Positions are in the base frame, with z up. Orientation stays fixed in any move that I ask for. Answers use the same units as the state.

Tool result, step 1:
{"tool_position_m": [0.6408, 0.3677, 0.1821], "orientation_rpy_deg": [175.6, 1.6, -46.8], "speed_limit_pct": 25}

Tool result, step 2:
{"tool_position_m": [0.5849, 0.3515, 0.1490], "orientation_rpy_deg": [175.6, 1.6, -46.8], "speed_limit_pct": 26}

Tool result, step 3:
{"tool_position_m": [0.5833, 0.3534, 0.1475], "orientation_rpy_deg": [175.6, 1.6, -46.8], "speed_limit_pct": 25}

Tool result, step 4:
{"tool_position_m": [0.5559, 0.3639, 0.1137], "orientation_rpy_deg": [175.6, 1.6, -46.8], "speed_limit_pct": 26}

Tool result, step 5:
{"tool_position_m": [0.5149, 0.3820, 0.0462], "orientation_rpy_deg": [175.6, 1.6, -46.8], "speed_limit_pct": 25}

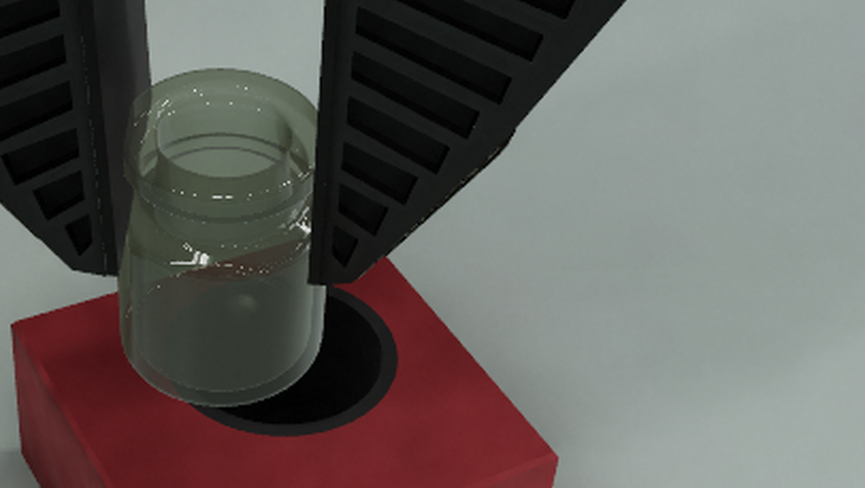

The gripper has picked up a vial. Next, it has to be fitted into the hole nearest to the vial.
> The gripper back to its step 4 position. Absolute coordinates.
[0.5559, 0.3639, 0.1137]

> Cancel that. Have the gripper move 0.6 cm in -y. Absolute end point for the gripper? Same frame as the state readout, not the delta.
[0.5149, 0.3760, 0.0462]

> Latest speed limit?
25%

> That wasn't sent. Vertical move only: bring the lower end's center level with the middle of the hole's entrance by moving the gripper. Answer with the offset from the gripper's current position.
[0.0000, 0.0000, -0.0040]
